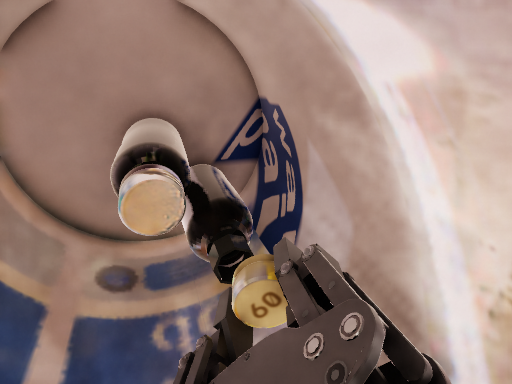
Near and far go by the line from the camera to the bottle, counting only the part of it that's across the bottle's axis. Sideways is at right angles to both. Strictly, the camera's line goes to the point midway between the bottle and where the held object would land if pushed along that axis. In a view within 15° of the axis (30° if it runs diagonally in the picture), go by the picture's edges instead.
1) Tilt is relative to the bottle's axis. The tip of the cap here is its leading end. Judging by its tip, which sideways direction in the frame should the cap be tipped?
Left
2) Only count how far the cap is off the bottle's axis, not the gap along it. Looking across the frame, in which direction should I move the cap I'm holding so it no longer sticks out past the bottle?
To the left.
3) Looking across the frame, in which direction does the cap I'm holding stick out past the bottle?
To the right.
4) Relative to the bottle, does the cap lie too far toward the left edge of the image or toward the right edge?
It lies too far toward the right edge.
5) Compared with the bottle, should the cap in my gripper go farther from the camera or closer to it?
It should go farther from the camera.
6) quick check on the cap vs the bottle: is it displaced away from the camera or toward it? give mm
toward the camera, 3.1 mm
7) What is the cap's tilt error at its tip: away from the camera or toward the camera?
The tip is off by 7.5° away from the camera.
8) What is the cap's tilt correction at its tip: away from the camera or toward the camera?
The tip needs 7.5° toward the camera.
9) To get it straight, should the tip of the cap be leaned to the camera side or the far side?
Lean it 7.5° to the camera side.
